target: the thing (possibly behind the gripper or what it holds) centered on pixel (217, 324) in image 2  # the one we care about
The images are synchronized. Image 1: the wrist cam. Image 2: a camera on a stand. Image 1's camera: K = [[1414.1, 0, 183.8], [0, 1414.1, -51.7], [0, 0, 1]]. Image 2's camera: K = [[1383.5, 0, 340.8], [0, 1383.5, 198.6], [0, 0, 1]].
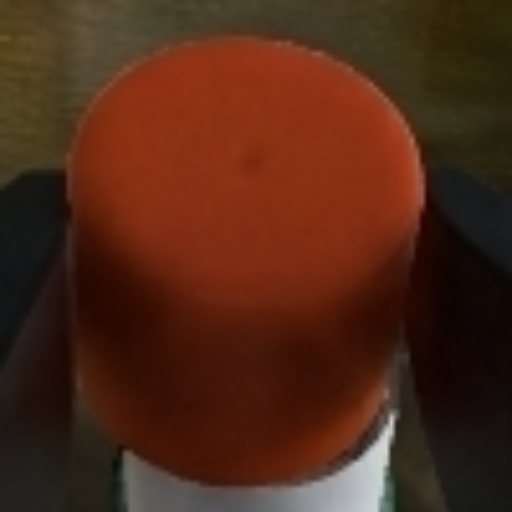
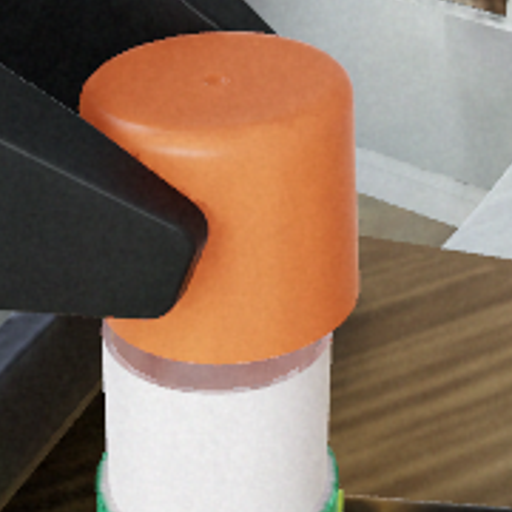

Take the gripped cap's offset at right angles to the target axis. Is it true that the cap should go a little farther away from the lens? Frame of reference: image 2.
No
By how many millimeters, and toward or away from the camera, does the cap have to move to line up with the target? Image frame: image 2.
2.1 mm toward the camera.
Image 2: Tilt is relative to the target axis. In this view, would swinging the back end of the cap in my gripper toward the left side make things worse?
Yes
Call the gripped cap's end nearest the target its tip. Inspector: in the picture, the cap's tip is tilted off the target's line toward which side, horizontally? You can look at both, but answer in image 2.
Right
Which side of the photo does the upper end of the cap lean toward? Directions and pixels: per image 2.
The left.
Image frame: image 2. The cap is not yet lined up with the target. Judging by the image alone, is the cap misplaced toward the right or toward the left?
Toward the right
